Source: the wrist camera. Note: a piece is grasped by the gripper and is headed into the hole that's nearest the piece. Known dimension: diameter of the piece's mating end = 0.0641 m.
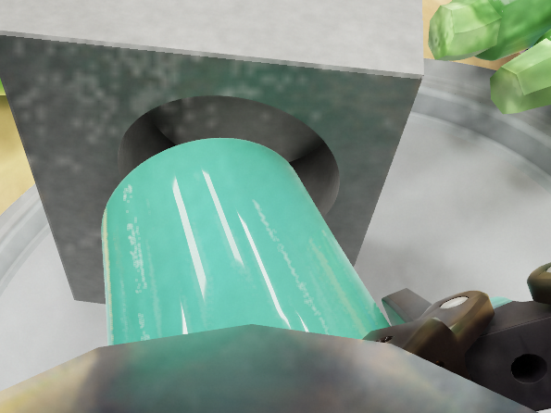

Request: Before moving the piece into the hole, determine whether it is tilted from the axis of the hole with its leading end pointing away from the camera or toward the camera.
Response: away
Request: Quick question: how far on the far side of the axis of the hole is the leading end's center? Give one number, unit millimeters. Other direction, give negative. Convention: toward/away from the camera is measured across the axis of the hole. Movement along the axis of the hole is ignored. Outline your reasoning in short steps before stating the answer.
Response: Leading end at (201, 208), hole at (226, 180)
Gap along the axis ≈ 10.7 mm
Pushed straight in, it lands at (206, 179)
Its miss has a component of 3.1 px away from the camera
Scale that way ≈ 2.16 px/mm
Offset = 3.1 / 2.16 = 1.4 mm
=> 1.4
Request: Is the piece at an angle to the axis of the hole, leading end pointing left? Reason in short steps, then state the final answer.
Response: Leading end at (201, 208)
30 mm back along its center line: (225, 290)
If it were straight, that would be at (184, 297)
The difference has a component of 38.8 px right
At about 3.75 px/mm, that's 38.8 / 3.75 = 10.3 mm
Its back end leans asin(10.3 / 30) = 20° that way, so its leading end points left
=> yes
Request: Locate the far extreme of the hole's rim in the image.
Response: (214, 241)
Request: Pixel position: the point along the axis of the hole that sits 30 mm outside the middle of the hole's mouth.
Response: (212, 264)
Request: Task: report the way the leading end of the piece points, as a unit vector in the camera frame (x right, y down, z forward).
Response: [-0.22, -0.80, 0.56]
